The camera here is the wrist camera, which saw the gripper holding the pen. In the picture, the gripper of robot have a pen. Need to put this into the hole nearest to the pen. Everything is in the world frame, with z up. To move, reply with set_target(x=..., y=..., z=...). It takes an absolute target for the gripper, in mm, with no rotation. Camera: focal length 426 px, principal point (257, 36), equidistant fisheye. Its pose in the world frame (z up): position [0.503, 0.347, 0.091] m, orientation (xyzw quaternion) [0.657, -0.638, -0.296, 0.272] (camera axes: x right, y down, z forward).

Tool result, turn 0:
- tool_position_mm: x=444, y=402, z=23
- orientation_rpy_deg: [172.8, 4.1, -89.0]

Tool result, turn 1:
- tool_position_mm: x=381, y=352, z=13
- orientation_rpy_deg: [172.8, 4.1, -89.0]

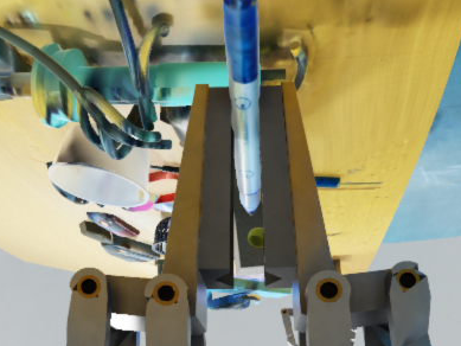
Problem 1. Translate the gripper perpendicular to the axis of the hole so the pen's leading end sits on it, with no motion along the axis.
set_target(x=380, y=346, z=19)
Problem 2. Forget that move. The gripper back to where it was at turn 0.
set_target(x=444, y=402, z=23)
